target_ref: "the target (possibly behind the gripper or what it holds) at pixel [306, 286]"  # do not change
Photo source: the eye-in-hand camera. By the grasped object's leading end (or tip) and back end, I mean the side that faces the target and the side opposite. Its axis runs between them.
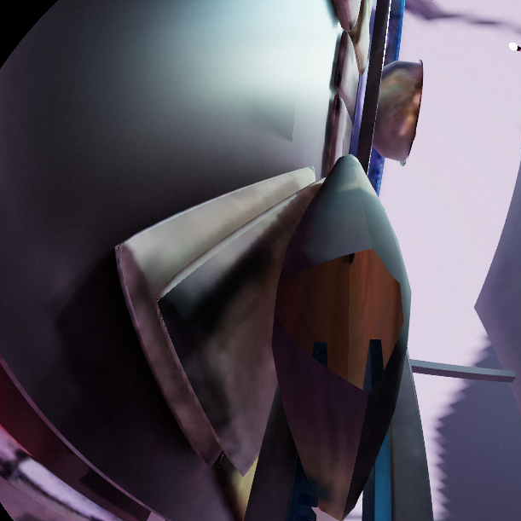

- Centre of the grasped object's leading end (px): (329, 266)
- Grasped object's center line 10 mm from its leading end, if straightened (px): (352, 270)
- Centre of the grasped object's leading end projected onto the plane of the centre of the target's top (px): (303, 261)
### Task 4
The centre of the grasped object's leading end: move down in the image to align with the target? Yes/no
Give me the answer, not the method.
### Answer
Yes
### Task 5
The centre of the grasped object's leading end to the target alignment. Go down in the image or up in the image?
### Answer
Down
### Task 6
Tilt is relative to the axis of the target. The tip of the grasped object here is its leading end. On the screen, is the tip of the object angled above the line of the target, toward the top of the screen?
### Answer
No
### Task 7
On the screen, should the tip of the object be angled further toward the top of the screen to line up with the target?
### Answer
Yes
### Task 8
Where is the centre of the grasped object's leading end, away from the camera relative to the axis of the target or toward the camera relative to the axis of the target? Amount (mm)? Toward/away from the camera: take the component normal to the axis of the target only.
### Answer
Unclear from this view: probably between 31 mm toward and 17 mm toward. I'd look again from closer, or from another side.
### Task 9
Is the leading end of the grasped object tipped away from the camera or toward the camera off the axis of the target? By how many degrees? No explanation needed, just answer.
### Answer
1° toward
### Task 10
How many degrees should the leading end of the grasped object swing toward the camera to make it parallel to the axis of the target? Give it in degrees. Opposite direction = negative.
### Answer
-1
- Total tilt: 9°
